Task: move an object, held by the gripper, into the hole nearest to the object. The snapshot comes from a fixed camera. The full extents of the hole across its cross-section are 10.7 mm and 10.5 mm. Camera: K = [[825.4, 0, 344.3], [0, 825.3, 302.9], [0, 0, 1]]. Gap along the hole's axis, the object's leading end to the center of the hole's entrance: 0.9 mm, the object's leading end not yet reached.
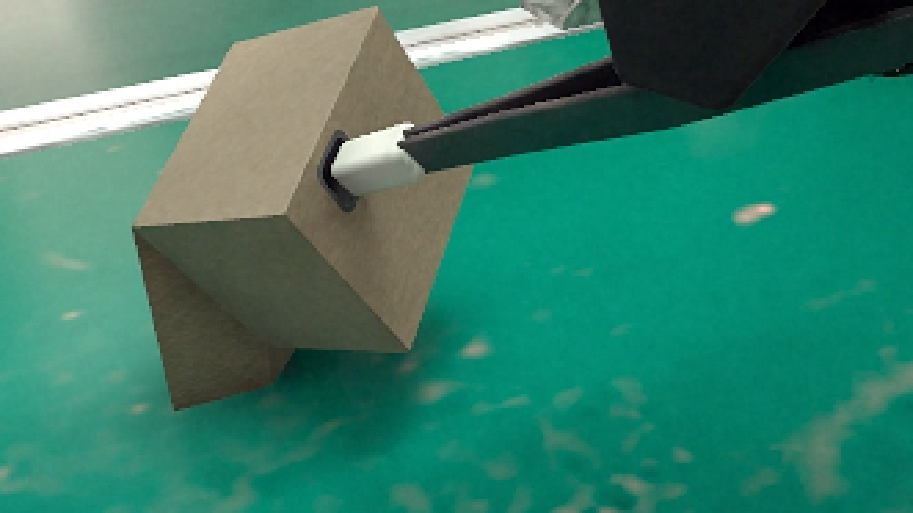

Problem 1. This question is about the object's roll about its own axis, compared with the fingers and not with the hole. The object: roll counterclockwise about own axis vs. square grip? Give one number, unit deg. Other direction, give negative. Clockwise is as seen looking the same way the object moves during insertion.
+25

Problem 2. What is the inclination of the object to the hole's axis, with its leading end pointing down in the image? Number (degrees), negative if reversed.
+6

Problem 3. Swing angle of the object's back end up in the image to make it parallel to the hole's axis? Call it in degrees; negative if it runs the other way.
-6

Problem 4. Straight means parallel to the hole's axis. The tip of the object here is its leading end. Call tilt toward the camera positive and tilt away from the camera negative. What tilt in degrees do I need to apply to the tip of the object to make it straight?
+11°

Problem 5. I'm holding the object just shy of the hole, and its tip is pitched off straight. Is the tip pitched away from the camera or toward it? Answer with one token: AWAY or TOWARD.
AWAY
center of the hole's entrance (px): (343, 171)
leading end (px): (347, 170)
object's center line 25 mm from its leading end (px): (443, 144)
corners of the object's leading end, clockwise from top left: (341, 139), (370, 166), (354, 200), (324, 174)
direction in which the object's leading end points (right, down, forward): [-0.64, 0.05, 0.76]
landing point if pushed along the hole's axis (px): (344, 170)
